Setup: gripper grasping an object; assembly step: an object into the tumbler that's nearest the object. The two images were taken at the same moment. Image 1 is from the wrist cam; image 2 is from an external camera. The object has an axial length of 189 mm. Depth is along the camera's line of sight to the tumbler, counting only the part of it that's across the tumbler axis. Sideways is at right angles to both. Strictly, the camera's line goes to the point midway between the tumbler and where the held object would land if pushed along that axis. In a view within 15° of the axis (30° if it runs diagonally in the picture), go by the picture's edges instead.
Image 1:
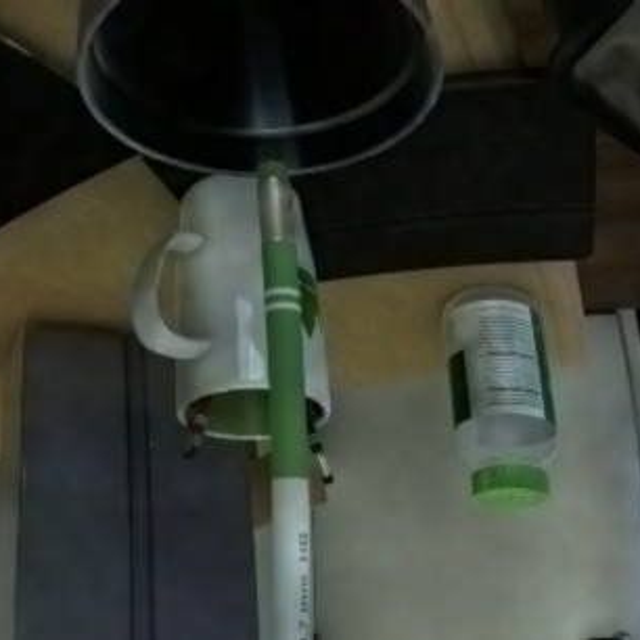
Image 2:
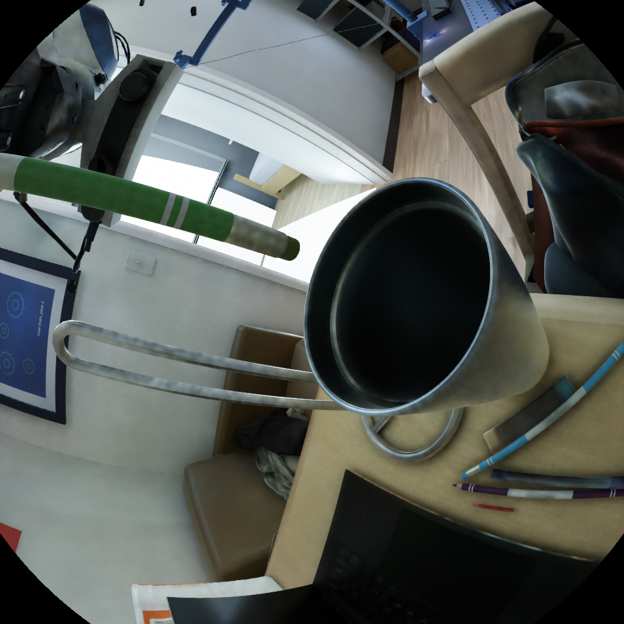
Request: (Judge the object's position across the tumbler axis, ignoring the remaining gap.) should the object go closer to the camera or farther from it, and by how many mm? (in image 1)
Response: farther from the camera, 1.5 mm

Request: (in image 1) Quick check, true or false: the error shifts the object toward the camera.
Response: True

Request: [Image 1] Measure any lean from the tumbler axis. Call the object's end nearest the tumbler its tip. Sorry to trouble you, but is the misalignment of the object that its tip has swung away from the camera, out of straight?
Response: No

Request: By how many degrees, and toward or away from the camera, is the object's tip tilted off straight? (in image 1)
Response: 10 degrees, toward the camera.

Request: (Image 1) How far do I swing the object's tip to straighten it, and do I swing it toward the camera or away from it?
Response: 10°, away from the camera
